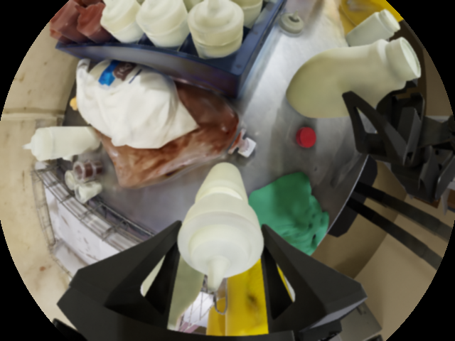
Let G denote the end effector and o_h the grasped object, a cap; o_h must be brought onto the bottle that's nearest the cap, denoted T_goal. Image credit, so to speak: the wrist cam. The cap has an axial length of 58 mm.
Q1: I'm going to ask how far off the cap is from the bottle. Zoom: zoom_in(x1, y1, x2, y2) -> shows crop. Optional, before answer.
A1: zoom_in(140, 140, 310, 310)
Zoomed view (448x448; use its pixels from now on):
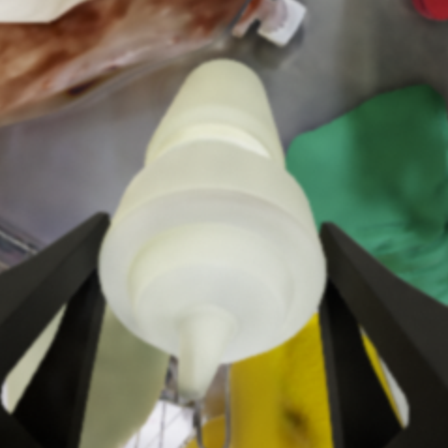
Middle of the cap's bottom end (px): (214, 234)
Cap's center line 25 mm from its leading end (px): (210, 292)
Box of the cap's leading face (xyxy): [118, 143, 312, 306]
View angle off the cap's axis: 33°
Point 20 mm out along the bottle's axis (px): (207, 234)
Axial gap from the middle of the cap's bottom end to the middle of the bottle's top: 31.7 mm
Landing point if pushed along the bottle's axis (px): (219, 185)
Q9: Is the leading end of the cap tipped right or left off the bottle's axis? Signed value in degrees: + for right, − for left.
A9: 0
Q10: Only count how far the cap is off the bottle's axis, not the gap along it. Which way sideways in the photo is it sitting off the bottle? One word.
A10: right
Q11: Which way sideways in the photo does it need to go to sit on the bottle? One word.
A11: left
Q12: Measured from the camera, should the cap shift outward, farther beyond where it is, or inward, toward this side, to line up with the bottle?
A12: Outward
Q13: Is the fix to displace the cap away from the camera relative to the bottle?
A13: Yes
